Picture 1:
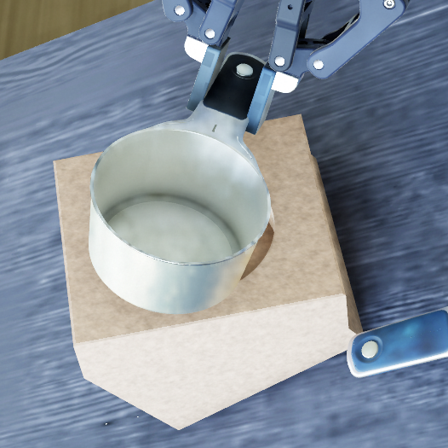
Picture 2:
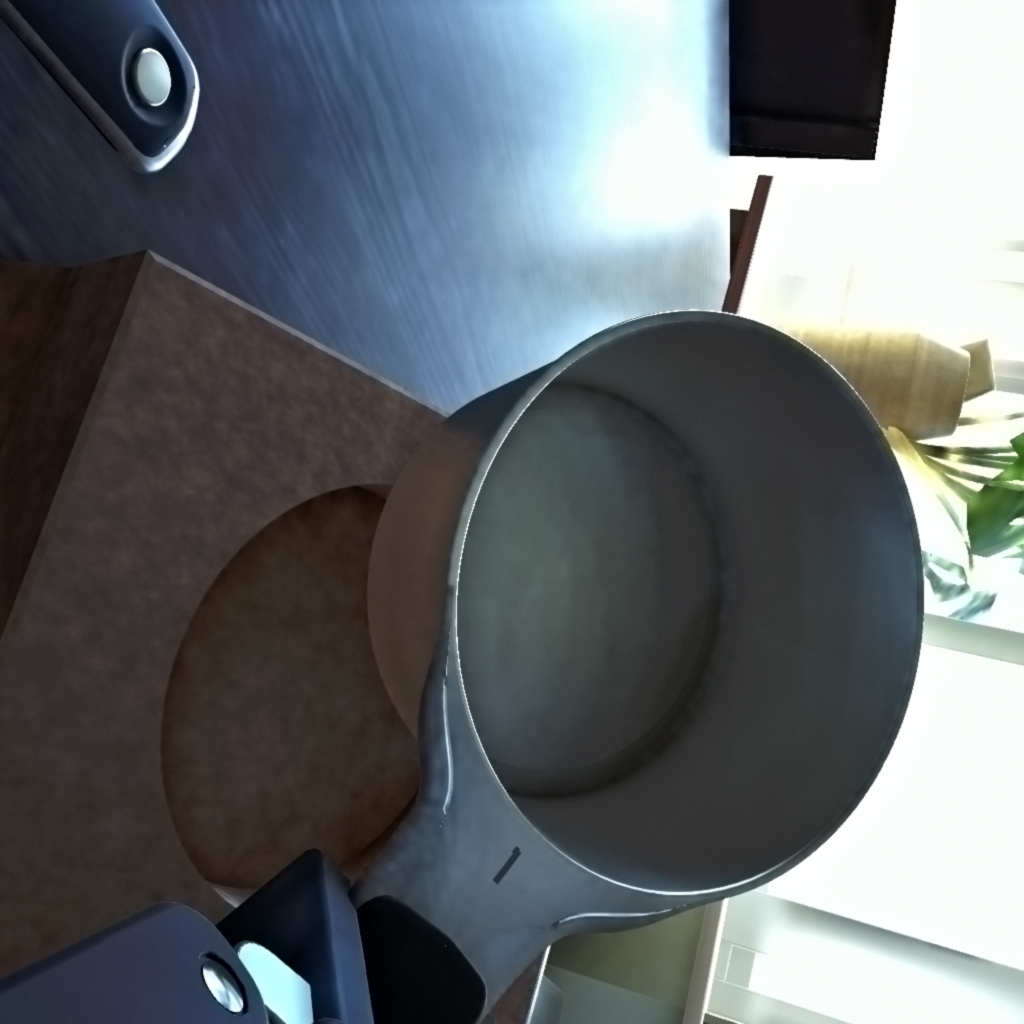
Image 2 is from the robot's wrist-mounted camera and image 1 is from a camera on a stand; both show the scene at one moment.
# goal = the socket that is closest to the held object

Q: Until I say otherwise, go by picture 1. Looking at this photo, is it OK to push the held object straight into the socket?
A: No. Swing the held object's tail end 17° left, pivoting on its leading end. Shift the held object 16.8 mm right and 29.9 mm away from the camera. Then guide it straight in.
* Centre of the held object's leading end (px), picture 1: [166, 253]
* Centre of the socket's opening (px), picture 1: [195, 229]
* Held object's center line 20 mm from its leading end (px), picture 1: [172, 227]
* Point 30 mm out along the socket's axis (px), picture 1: [187, 193]
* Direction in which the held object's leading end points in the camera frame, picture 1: [-0.17, 0.65, 0.74]
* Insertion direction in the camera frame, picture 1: [0.12, 0.61, 0.78]
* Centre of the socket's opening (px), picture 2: [371, 704]
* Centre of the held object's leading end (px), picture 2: [563, 588]
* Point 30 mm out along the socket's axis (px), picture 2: [478, 741]
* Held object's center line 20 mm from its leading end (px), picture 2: [623, 594]
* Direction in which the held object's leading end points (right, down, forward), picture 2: [-0.46, 0.01, 0.89]
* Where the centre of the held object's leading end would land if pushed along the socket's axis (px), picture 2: [475, 573]
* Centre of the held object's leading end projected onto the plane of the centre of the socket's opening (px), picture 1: [172, 281]
